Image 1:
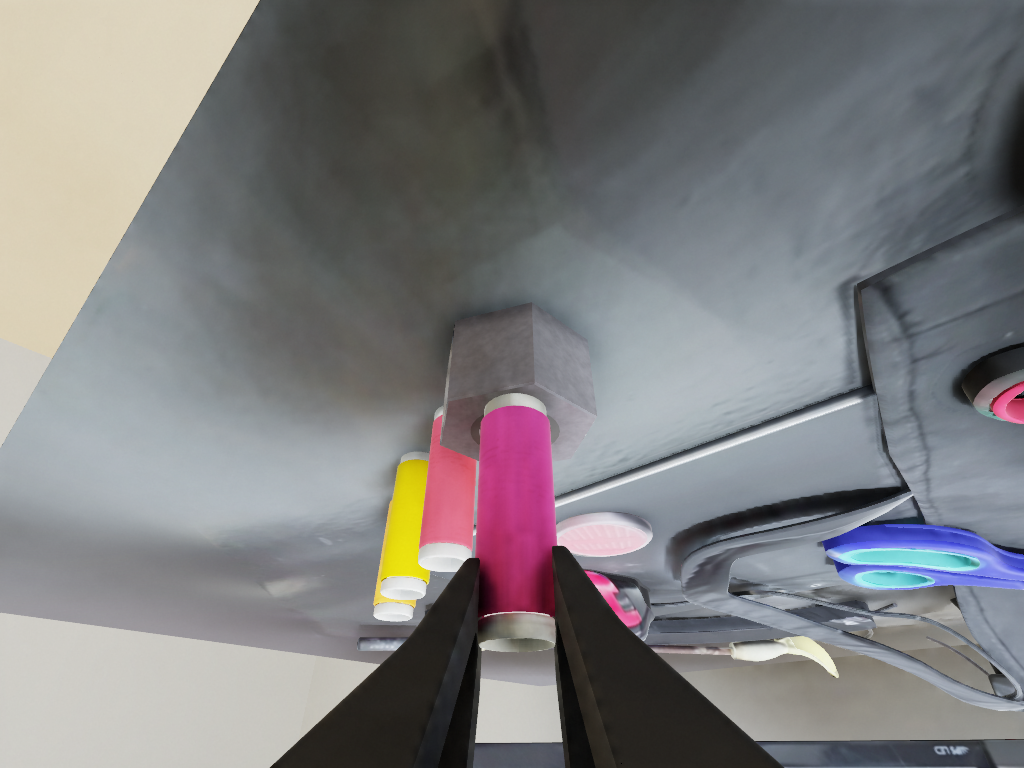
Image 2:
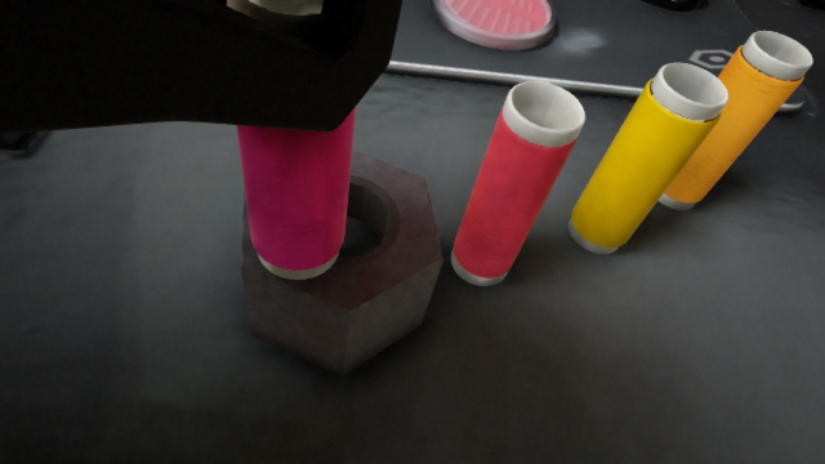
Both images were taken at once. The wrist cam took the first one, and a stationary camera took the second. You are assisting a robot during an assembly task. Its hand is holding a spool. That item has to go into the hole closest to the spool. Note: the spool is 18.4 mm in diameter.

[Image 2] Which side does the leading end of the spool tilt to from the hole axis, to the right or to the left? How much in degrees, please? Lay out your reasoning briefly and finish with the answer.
Leading end at [298, 246]
50 mm back along its center line: [294, 32]
If it were straight, that would be at [296, 32]
The difference has a component of 1.9 px to the left
At about 7.41 px/mm, that's 1.9 / 7.41 = 0.3 mm
Its rear end leans asin(0.3 / 50) = 0° that way
Answer: 0°

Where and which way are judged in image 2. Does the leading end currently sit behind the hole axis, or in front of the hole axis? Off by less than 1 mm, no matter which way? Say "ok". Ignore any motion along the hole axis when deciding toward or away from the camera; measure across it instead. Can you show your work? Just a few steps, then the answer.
Image 2: leading end at [298, 246], hole at [342, 216]
Image 1: leading end at [515, 410], hole at [515, 432]
Let g be the gap along the axis, d the offset away from image 2's camera, and s the offset to the right in image 2
s ≈ -8.9 mm
In image 2 it looks -7.0 mm out along the axis: 0.64 g + 0.77 d + 0.04 s = -7.0
In image 1 it looks 0.0 mm across the axis (right is positive): 0.69 d - 0.73 s = 0.0
Solving: g = 0.9 mm, d = -9.4 mm
Answer: in front

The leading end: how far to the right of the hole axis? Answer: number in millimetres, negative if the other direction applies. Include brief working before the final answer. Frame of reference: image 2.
Leading end at [298, 246], hole at [342, 216]
Gap along the axis ≈ 0.9 mm
Pushed straight in, it lands at [298, 249]
Its miss has a component of 41.7 px to the left
Scale that way ≈ 4.68 px/mm
Offset = 41.7 / 4.68 = 8.9 mm
Answer: -8.9

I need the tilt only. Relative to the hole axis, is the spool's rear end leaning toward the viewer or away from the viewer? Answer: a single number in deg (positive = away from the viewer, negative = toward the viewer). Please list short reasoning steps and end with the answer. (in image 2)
If it were straight, the spool would be seen about 36° from end-on
It's seen about 36° from end-on
Its rear end leans 36 - 36 = 0°
Answer: 0
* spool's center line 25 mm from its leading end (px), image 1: [515, 495]
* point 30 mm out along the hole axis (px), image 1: [515, 532]
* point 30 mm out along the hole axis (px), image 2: [351, 111]
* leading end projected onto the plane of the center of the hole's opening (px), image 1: [515, 407]
